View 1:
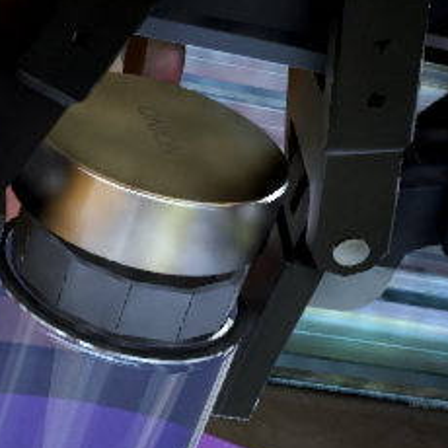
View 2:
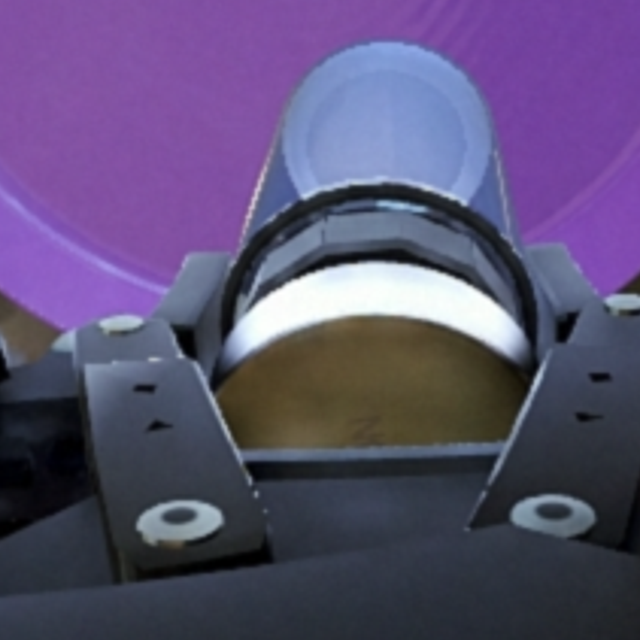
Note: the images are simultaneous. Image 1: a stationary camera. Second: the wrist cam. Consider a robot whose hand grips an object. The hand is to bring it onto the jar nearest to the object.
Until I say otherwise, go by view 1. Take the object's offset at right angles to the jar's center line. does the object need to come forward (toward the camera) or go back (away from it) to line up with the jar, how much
forward, 5.3 mm

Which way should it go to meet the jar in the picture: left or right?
Right

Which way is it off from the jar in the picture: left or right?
Left
